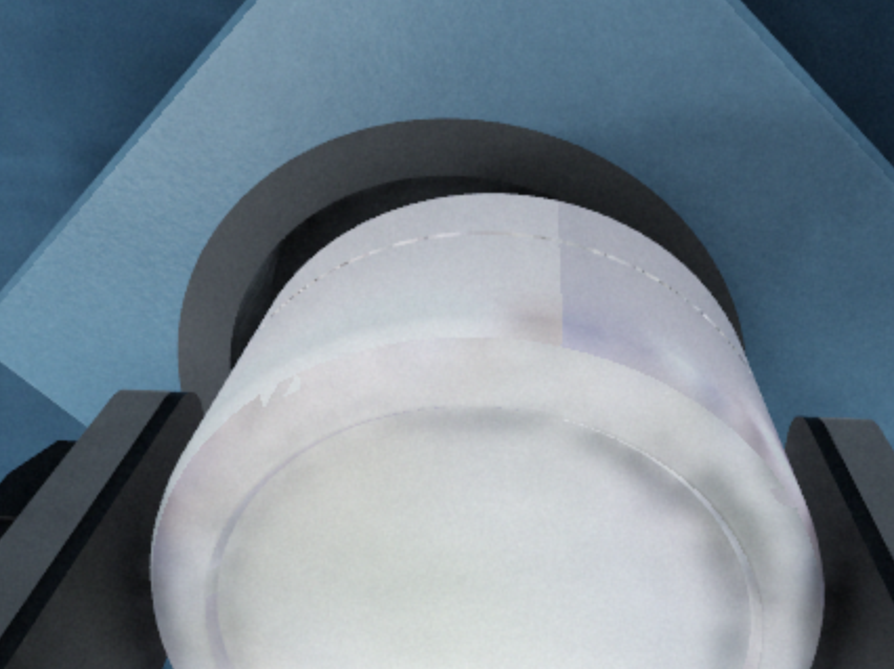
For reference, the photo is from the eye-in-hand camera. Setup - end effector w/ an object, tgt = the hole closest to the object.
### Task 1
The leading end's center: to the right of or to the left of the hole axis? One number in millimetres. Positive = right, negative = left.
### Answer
5.6
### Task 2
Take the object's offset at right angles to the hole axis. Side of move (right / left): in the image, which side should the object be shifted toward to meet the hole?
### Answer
Left
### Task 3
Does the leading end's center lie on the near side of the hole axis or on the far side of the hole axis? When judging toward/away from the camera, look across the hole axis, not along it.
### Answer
Near side
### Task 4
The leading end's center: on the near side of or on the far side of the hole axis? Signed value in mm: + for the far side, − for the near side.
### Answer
-6.9
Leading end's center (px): (497, 421)
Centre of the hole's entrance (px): (457, 392)
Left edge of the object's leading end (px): (252, 386)
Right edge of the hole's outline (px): (685, 427)
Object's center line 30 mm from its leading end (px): (481, 625)
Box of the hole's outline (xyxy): [230, 175, 689, 571]
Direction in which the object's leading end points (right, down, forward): [0.05, -0.37, 0.93]
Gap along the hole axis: 14.9 mm
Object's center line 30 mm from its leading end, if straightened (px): (474, 625)
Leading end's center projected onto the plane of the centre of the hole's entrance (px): (504, 356)
